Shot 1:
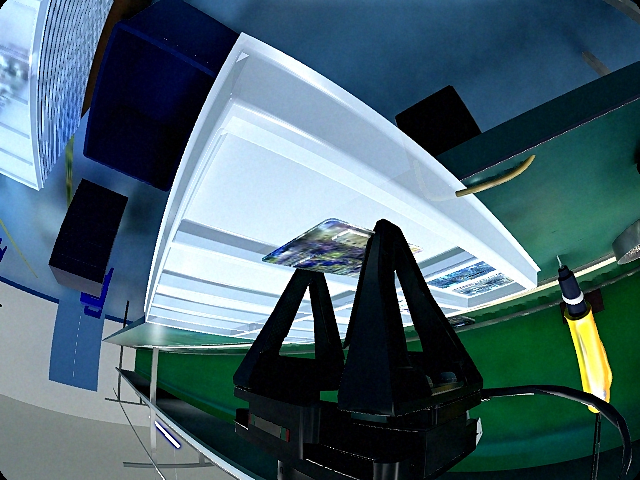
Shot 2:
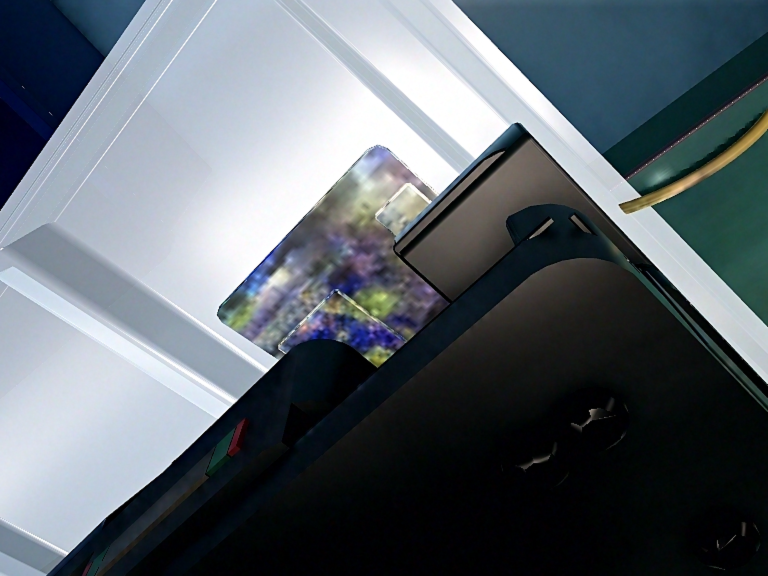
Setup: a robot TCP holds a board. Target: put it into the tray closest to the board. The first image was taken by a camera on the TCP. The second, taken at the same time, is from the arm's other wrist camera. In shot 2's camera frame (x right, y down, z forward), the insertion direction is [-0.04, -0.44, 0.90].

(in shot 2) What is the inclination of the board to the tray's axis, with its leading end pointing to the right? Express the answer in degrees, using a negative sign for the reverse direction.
-1
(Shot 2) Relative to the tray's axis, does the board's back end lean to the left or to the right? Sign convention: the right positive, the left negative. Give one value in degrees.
1
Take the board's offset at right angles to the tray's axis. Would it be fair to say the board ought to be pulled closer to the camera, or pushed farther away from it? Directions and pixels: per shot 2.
pushed
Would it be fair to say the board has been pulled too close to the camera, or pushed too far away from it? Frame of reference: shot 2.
pulled
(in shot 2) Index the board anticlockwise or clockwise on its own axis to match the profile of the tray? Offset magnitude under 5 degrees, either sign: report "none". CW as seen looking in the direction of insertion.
none
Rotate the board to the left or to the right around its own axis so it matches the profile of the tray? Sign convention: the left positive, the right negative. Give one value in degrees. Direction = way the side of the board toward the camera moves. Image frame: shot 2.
1
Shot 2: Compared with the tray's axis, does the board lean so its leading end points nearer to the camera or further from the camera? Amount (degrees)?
5 degrees nearer
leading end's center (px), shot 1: (343, 254)
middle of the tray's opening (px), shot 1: (344, 252)
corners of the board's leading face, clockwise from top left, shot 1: (259, 259), (330, 216), (425, 248), (350, 275)
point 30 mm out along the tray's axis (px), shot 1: (347, 306)
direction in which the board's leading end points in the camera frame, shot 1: [-0.04, -0.92, 0.38]
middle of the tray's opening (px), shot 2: (395, 331)
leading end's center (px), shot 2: (395, 312)
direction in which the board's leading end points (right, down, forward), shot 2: [-0.06, -0.51, 0.86]
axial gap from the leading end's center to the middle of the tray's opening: 4.5 mm
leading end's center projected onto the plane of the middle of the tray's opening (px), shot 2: (394, 304)
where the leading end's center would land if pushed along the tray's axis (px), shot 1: (343, 246)
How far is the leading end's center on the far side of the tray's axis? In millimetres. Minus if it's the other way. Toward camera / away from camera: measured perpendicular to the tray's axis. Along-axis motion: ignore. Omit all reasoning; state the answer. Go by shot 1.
-7.8
